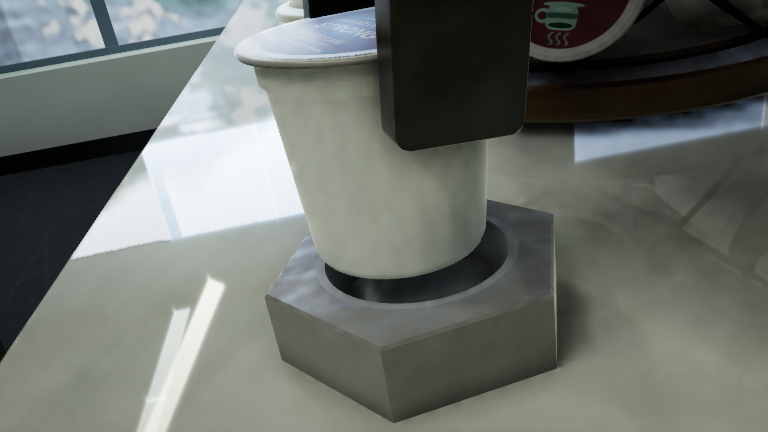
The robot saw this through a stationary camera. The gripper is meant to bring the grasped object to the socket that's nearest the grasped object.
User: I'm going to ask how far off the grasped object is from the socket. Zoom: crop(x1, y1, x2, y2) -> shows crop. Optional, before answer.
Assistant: crop(240, 0, 660, 420)
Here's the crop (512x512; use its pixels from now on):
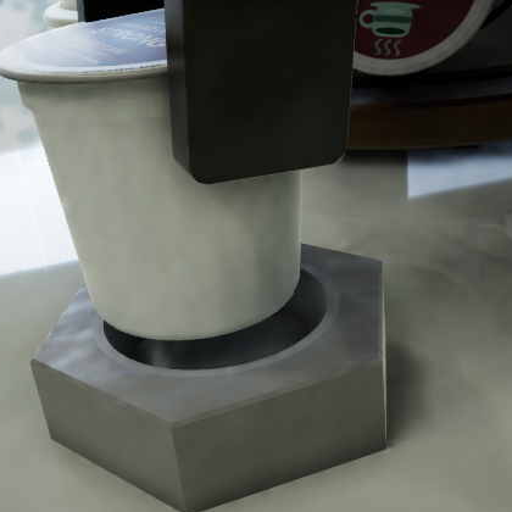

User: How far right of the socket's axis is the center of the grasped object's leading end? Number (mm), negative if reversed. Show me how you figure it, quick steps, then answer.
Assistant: Lower end at [195, 288], socket at [213, 306]
Gap along the axis ≈ 3.3 mm
Pushed straight in, it lands at [198, 304]
Its miss has a component of 15.4 px left
Scale that way ≈ 5.65 px/mm
Offset = 15.4 / 5.65 = 2.7 mm
Answer: -2.7

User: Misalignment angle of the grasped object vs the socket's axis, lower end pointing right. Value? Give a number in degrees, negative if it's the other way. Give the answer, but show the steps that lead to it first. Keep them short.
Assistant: Lower end at [195, 288]
30 mm back along its center line: [172, 124]
If it were straight, that would be at [169, 123]
The difference has a component of 3.3 px right
At about 6.27 px/mm, that's 3.3 / 6.27 = 0.5 mm
Its top leans asin(0.5 / 30) = 1° that way, so its lower end points left
Answer: -1

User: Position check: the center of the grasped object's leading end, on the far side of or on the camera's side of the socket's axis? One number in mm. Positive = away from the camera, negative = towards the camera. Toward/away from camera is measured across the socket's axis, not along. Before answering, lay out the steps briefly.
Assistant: Lower end at [195, 288], socket at [213, 306]
Gap along the axis ≈ 3.3 mm
Pushed straight in, it lands at [198, 304]
Its miss has a component of 4.5 px away from the camera
Scale that way ≈ 2.72 px/mm
Offset = 4.5 / 2.72 = 1.7 mm
Answer: 1.7

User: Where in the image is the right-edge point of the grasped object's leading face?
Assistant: [297, 274]

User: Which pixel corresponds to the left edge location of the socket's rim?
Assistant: [103, 323]

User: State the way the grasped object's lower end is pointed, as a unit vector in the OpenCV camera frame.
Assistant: [0.13, 0.89, 0.44]

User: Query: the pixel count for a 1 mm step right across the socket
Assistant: 5.7

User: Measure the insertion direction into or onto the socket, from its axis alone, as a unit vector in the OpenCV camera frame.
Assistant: [0.15, 0.89, 0.43]

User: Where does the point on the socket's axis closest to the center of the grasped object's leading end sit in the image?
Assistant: [211, 290]
